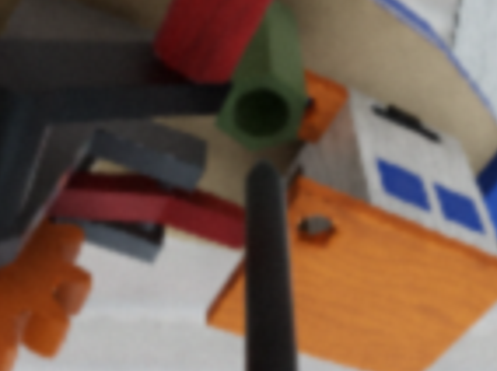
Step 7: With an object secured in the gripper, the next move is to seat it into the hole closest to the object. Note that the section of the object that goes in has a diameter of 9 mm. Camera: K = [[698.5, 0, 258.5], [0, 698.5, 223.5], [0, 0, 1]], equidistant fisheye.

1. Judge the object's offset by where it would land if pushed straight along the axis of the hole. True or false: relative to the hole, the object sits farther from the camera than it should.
True

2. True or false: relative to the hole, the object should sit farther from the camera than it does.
False
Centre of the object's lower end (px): (263, 165)
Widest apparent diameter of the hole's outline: 58 px
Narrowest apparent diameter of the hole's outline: 48 px
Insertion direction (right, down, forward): [-0.02, -0.67, 0.74]
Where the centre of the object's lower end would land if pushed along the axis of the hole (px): (261, 129)
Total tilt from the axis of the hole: 0°
